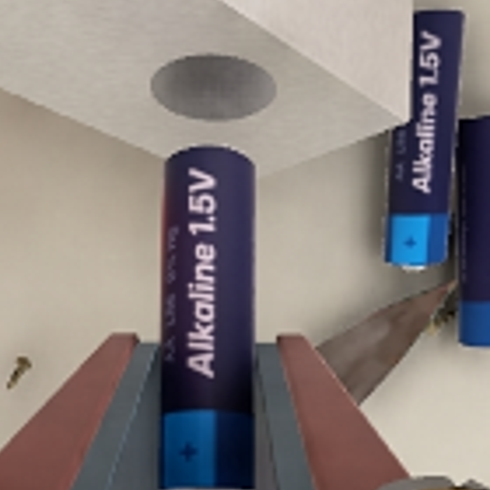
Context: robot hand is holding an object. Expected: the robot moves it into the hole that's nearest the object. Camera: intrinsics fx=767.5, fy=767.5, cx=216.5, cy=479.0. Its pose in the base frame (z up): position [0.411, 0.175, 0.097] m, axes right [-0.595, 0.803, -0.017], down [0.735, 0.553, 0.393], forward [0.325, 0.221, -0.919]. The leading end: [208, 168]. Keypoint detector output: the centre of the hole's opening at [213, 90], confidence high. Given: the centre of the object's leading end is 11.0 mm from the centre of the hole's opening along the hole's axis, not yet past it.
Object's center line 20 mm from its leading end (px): [207, 297]
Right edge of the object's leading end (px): [256, 169]
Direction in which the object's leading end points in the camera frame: [0.01, -0.99, 0.12]
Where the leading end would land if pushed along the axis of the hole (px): [210, 95]
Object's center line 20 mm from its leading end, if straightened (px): [205, 301]
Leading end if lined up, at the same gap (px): [211, 164]
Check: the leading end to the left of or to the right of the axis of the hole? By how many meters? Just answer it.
Left, 0.0004 m
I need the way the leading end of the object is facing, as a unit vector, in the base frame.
[-0.70, -0.52, -0.50]
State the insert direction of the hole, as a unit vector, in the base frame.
[-0.74, -0.53, -0.41]
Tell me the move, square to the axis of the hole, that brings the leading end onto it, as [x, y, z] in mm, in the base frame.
[-0.7, 0.0, 1.3]
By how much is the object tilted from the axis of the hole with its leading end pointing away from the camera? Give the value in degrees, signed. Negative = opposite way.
+6
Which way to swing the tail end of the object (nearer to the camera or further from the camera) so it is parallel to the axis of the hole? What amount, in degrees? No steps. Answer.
Further, 6 deg
